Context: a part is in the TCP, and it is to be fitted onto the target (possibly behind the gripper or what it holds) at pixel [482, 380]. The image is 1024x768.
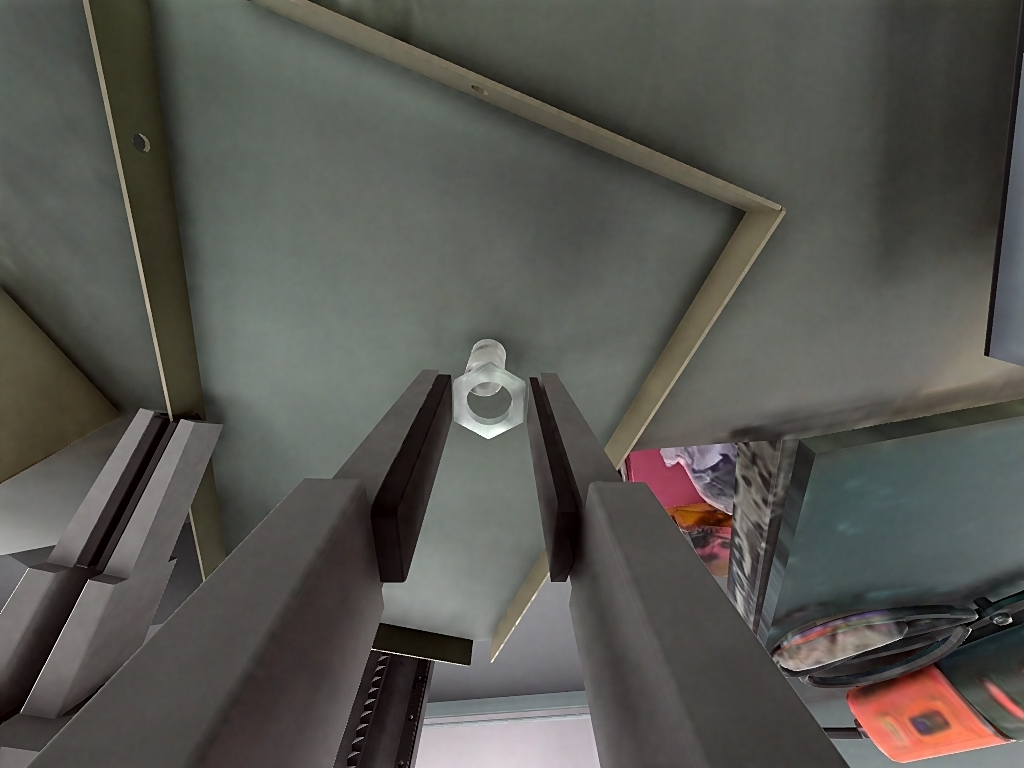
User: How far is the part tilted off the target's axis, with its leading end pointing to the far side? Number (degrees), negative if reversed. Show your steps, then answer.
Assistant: Leading end at (489, 398)
10 mm back along its center line: (488, 415)
If it were straight, that would be at (485, 421)
The difference has a component of 6.3 px to the near side
At about 3.67 px/mm, that's 6.3 / 3.67 = 1.7 mm
Its tail end leans asin(1.7 / 10) = 10° that way, so its leading end points to the far side
Final answer: 10
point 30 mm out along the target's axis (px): (466, 453)
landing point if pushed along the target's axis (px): (492, 381)
